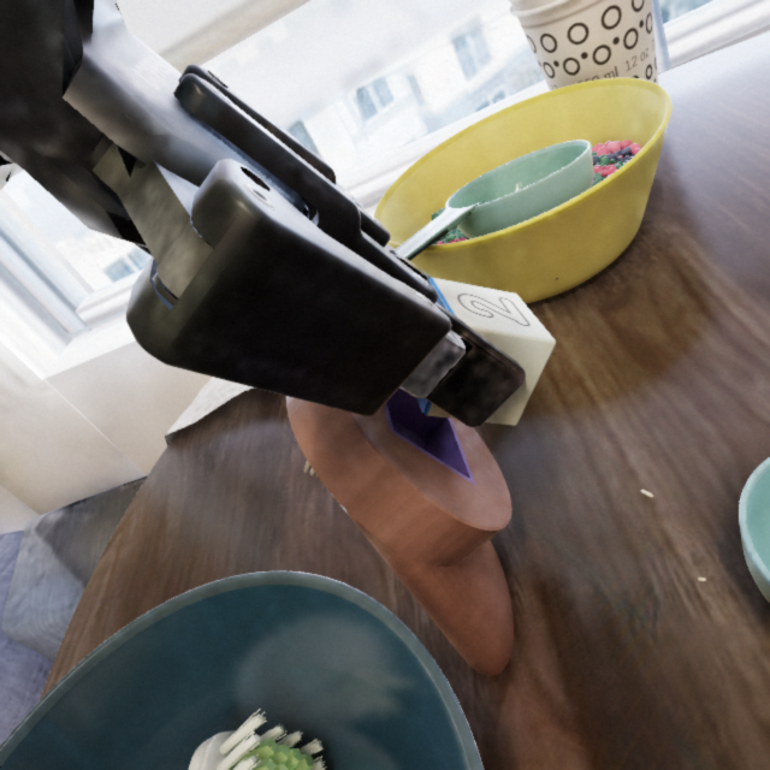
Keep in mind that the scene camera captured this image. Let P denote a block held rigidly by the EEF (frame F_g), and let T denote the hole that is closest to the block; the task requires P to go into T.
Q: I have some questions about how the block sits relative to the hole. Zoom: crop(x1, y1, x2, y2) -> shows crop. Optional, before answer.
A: crop(280, 280, 580, 580)
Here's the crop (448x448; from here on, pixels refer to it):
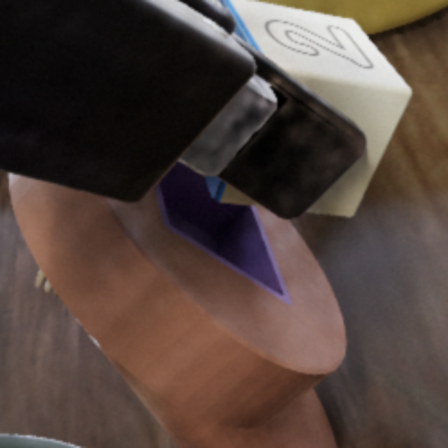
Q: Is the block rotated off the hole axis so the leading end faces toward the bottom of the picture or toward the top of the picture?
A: down
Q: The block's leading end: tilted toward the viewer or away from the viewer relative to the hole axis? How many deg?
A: away, 15°
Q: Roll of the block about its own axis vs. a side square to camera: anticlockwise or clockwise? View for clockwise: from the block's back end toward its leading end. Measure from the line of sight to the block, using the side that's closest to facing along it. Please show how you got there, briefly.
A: Across its leading end, its midline runs from [193, 159] to [328, 176]
Square to the camera, that would run from [193, 139] to [332, 197]
So it's rolled about 30° anticlockwise
Answer: anticlockwise
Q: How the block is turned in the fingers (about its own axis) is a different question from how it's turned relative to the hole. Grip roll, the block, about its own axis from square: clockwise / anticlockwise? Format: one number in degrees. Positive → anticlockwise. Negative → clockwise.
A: -1
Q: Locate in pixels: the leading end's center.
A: [262, 168]
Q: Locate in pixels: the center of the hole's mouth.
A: [214, 214]
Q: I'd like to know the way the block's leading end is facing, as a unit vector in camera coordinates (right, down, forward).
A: [-0.28, 0.82, 0.50]
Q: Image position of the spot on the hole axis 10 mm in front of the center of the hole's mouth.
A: [247, 183]
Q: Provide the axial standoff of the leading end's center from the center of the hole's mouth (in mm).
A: 14.6 mm
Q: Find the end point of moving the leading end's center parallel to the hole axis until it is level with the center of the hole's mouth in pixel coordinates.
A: [214, 213]
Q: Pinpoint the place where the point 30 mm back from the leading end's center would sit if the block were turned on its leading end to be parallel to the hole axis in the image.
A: [369, 67]
